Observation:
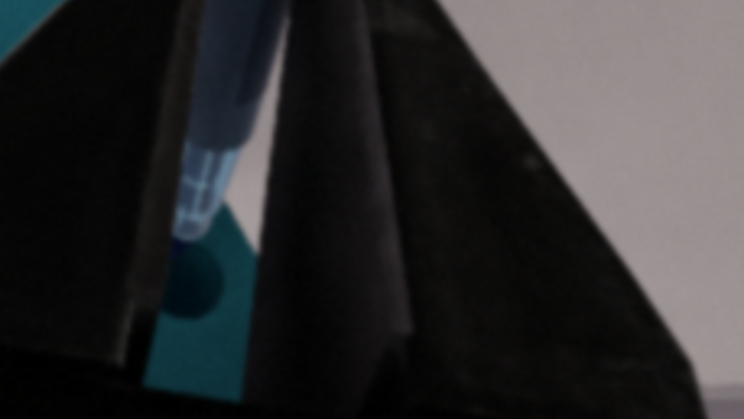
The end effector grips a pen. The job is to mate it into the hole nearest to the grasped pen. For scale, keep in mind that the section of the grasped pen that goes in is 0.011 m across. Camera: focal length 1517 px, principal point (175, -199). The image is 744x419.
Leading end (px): (178, 251)
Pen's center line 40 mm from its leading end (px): (230, 46)
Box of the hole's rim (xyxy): [144, 238, 224, 319]
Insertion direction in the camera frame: [-0.24, 0.60, 0.76]
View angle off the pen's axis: 38°
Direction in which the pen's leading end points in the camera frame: [-0.16, 0.80, 0.58]
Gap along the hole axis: 7.3 mm
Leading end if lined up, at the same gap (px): (197, 259)
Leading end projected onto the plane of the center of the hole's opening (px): (166, 270)
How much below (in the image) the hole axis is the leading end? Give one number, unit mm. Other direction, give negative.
-0.9
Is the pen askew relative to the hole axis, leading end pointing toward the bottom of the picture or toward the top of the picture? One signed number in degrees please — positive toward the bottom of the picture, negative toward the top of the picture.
15
